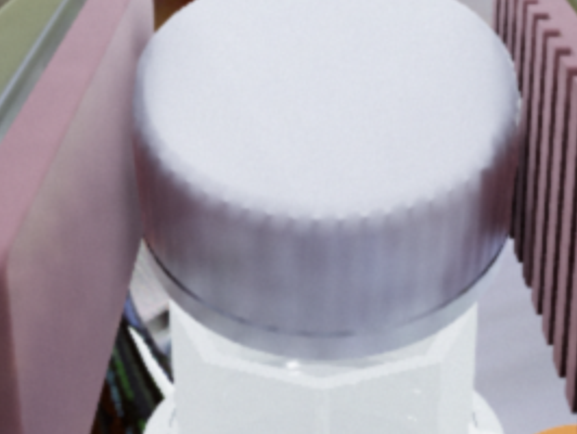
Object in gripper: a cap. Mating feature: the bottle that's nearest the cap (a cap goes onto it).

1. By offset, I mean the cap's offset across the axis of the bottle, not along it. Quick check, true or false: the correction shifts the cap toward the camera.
True

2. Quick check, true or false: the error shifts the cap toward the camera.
False

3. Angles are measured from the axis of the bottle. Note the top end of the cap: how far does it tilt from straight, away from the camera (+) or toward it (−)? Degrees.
-20°
